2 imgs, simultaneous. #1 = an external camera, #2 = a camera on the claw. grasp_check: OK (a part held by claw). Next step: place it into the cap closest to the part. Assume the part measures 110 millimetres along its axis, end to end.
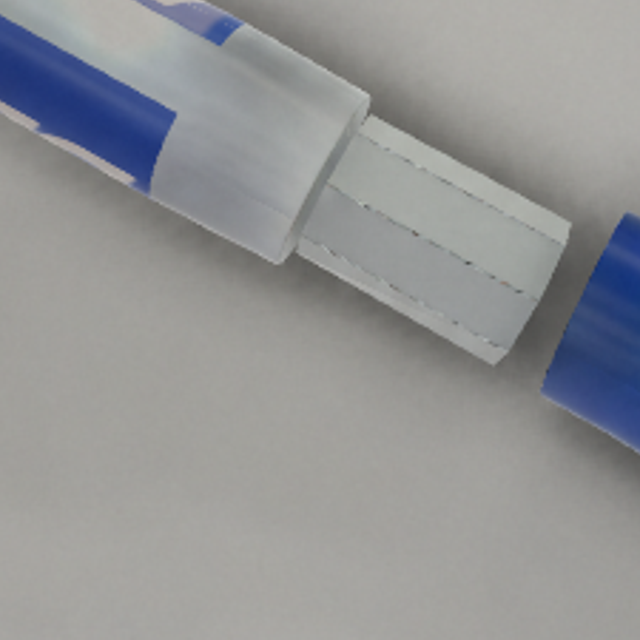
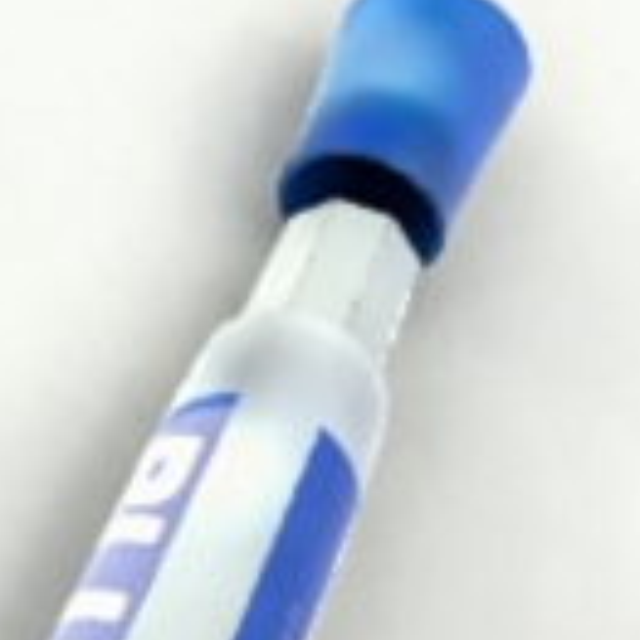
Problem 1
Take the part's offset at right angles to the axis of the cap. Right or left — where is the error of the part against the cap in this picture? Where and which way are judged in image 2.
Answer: Right
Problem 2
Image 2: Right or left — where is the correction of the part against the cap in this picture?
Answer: Left
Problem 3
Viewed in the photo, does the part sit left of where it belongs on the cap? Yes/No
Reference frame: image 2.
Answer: No
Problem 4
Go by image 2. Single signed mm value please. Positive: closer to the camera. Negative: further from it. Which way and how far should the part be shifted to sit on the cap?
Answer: 2
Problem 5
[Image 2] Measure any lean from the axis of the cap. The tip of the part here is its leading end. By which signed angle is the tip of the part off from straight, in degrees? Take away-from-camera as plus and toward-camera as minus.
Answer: +11°
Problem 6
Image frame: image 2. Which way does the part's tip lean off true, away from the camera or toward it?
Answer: Away
